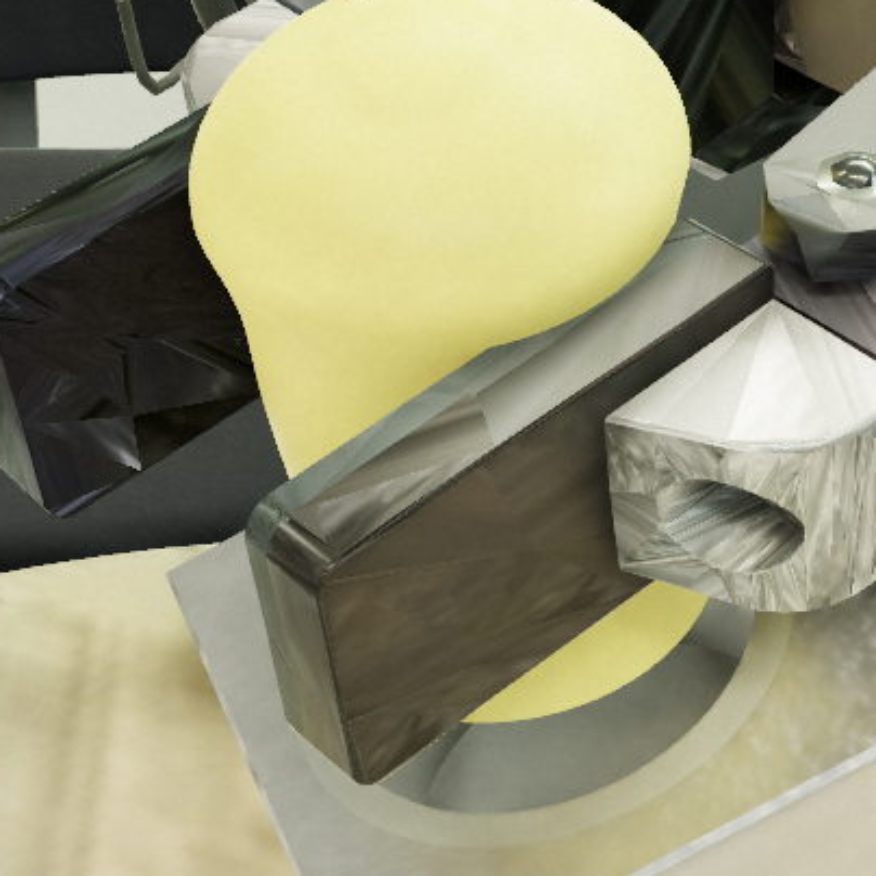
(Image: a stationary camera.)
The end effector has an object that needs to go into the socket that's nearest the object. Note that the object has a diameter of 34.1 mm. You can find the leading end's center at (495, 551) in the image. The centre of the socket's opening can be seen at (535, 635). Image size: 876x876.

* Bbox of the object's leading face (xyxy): [277, 395, 721, 727]
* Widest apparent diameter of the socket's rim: 446 px
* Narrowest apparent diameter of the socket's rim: 311 px
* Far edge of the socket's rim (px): (472, 504)
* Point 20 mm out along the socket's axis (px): (451, 460)
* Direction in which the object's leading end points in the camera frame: [0.18, 0.68, 0.71]
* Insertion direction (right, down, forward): [0.39, 0.69, 0.61]
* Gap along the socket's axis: 9.5 mm
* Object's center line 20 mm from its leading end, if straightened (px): (406, 364)
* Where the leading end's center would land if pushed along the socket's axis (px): (534, 631)
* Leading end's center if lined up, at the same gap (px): (496, 555)

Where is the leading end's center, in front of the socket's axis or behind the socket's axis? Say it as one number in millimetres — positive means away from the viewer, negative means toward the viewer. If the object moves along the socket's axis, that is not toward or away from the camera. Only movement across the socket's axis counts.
0.5

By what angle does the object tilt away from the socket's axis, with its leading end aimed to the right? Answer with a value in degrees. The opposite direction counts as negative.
-11

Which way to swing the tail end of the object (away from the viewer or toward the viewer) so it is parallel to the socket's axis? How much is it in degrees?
7° away
